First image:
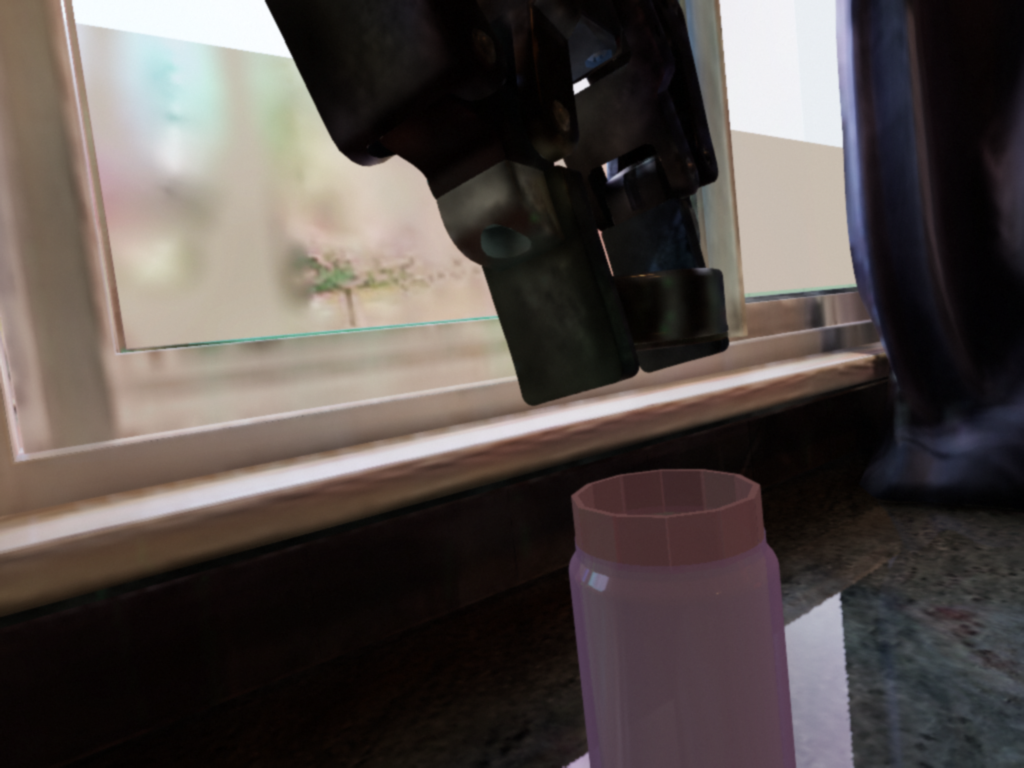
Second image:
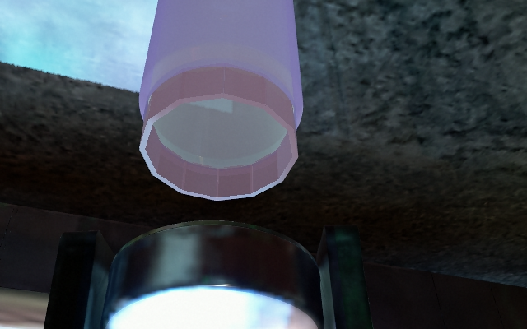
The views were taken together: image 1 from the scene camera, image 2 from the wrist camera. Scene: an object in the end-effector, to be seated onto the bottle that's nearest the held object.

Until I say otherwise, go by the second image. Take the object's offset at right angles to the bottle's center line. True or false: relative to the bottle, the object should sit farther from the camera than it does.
False
